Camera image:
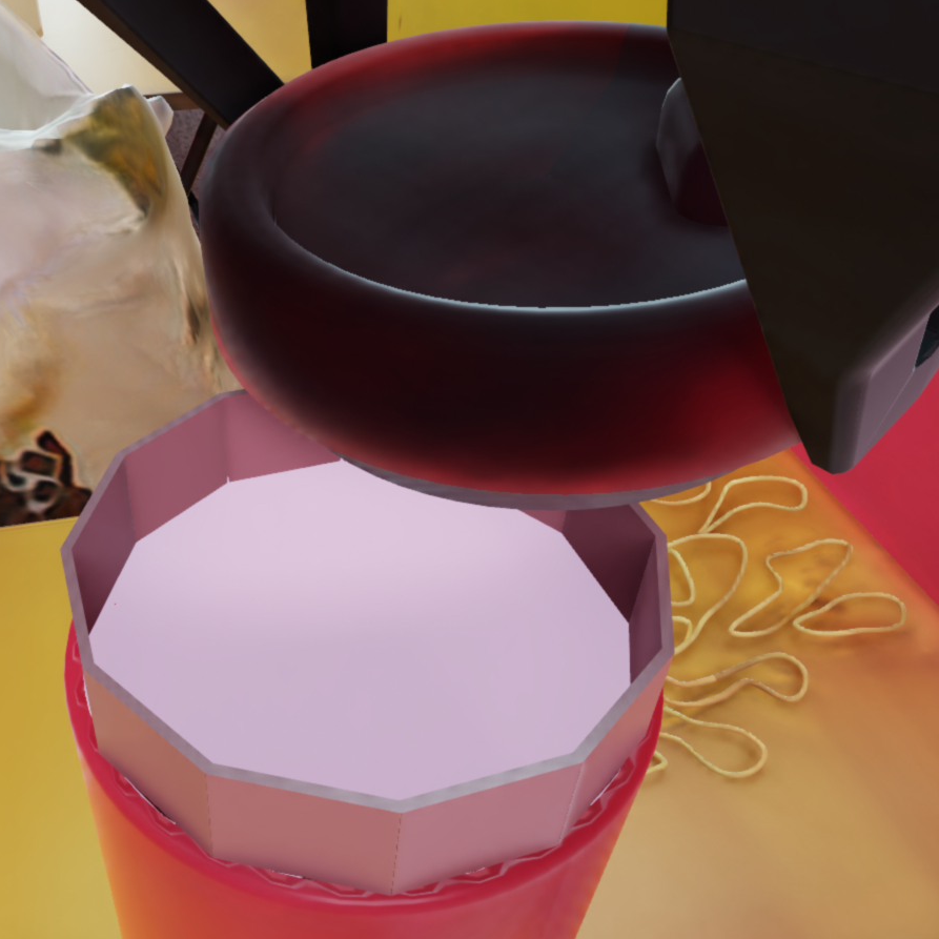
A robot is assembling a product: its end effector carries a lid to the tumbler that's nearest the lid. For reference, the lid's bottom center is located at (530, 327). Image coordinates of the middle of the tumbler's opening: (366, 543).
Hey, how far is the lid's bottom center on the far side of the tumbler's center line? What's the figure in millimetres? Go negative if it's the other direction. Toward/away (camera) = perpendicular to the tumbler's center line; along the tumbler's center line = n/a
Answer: 28.0
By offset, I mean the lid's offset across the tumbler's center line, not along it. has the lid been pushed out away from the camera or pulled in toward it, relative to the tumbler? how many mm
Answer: pushed out away from the camera, 28.0 mm
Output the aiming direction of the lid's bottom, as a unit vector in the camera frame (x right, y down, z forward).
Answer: [0.08, 0.74, 0.67]
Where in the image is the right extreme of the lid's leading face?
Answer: (816, 338)
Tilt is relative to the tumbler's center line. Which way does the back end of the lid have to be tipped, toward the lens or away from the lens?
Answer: Away from the lens
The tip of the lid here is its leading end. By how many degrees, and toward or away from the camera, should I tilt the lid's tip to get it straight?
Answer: 3.9 degrees, toward the camera.
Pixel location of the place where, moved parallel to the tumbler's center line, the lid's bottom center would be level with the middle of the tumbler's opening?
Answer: (513, 430)
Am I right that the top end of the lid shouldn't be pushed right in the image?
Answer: No
